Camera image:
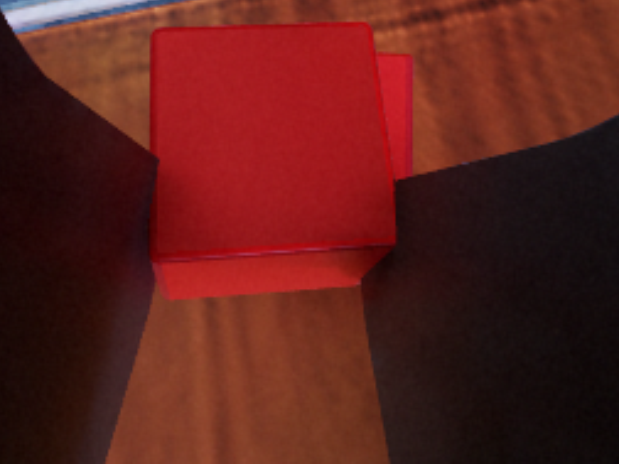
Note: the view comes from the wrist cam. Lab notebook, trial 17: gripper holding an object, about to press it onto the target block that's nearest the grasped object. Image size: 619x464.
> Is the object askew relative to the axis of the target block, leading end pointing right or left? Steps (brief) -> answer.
Leading end at x=257, y=192
20 mm back along its center line: x=265, y=152
If it were straight, that would be at x=240, y=144
The difference has a component of 23.6 px right
At about 7.54 px/mm, that's 23.6 / 7.54 = 3.1 mm
Its top leans asin(3.1 / 20) = 9° that way, so its leading end points left
=> Left
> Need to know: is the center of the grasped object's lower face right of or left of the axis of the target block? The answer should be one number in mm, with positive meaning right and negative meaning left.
-14.7
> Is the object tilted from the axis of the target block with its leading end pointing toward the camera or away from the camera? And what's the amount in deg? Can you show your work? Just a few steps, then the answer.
If it were straight, the object would be seen about 20° from end-on
It's seen about 15° from end-on
Its top leans 20 - 15 = 5° toward the camera, so its leading end points away from the camera
=> 5° away
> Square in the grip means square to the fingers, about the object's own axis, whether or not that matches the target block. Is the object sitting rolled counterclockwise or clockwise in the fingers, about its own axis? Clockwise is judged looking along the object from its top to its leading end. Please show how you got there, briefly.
Across its leading end, its midline runs from x=160, y=198 to x=350, y=187
Square in the fingers, that would run from x=162, y=184 to x=351, y=201
So it's rolled about 9° counterclockwise
=> Counterclockwise
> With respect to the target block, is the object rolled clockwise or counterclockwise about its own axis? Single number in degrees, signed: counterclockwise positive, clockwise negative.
10
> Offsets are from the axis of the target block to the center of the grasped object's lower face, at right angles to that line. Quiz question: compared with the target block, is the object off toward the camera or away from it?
Toward it
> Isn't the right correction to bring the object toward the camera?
No
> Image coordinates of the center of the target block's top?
x=332, y=119
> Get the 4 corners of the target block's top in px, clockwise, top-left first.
x=262, y=44, x=414, y=51, x=413, y=204, x=243, y=193
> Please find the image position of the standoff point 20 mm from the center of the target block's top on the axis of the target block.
x=328, y=68
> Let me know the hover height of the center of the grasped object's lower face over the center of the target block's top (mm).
14.1
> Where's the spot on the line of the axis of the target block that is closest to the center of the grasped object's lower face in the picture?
x=330, y=85
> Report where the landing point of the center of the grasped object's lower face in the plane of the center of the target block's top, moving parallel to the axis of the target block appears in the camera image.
x=266, y=219
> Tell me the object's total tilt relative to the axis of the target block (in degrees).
10
